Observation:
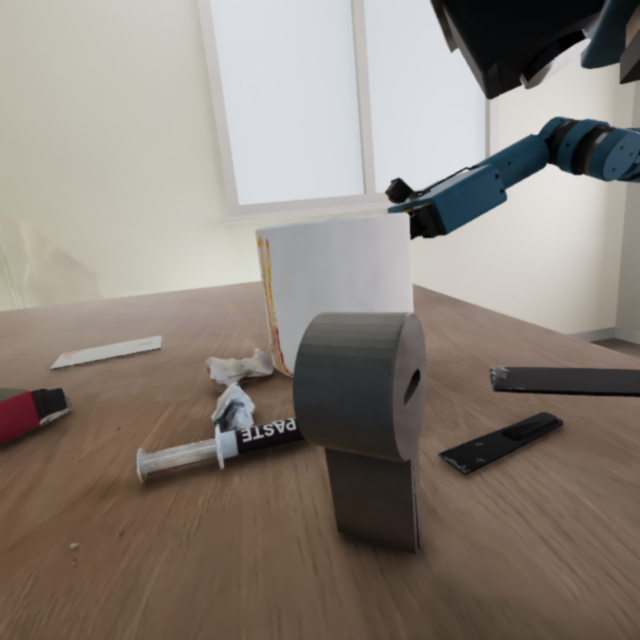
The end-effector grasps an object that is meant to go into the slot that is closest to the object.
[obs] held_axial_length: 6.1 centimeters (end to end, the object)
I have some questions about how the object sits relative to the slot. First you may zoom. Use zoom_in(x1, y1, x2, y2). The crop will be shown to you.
zoom_in(330, 180, 640, 490)
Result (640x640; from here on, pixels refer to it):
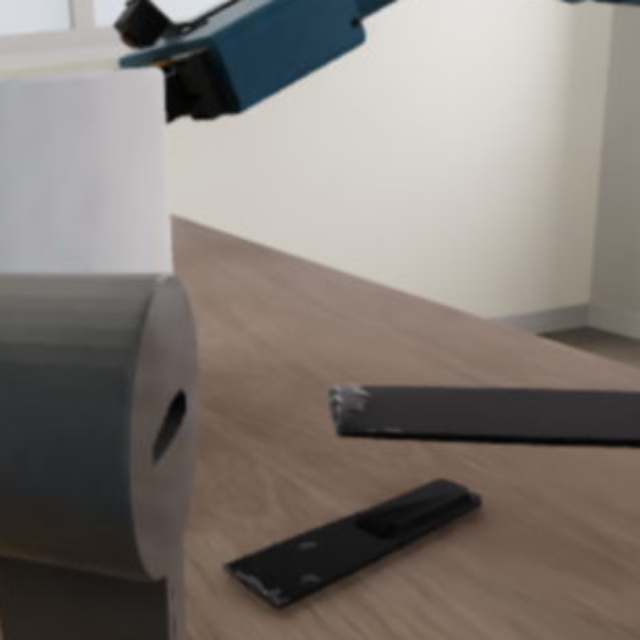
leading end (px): [325, 407]
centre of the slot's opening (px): [170, 423]
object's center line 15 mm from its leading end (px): [470, 410]
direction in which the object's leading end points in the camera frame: [-0.88, 0.05, 0.46]
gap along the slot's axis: 17 mm
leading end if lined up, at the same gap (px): [322, 437]
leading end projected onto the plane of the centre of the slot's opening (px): [181, 397]

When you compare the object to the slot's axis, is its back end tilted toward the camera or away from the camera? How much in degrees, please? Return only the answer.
2° toward

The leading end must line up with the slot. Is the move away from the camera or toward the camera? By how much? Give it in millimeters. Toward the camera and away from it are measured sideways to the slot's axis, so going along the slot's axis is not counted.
6 mm toward

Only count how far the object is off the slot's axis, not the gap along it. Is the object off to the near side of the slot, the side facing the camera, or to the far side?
far

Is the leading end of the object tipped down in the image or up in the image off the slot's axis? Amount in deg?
3° down
